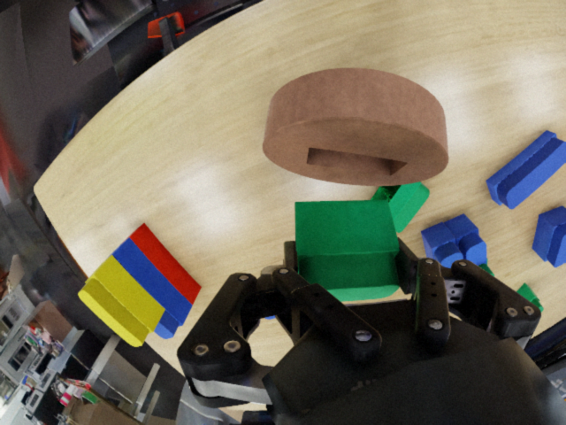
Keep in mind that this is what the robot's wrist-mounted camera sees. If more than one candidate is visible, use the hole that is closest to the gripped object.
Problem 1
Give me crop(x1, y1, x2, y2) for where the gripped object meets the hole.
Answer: crop(260, 70, 510, 320)
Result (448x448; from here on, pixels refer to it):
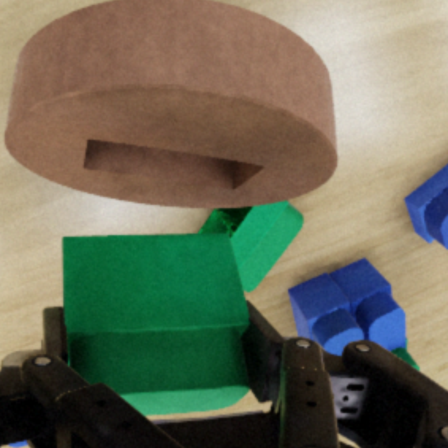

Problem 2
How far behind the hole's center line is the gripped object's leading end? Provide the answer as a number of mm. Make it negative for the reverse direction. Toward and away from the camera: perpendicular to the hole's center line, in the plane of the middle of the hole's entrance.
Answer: 9.3

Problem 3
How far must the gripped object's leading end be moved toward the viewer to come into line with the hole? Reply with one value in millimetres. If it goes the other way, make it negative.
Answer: 9.3

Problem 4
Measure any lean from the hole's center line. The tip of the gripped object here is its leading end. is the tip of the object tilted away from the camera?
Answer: yes

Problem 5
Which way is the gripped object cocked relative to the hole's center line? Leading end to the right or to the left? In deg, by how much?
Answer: Left, 12°

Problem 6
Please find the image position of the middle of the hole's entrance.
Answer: (169, 166)

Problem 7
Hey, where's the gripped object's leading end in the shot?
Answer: (142, 258)

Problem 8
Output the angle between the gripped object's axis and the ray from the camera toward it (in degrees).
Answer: 57°

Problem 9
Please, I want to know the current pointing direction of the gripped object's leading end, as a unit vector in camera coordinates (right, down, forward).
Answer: [0.00, -0.83, 0.56]

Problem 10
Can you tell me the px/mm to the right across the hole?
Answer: 2.6

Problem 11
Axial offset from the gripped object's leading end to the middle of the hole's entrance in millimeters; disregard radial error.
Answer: 34.9 mm

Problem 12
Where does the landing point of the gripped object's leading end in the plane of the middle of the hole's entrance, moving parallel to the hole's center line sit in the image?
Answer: (150, 172)
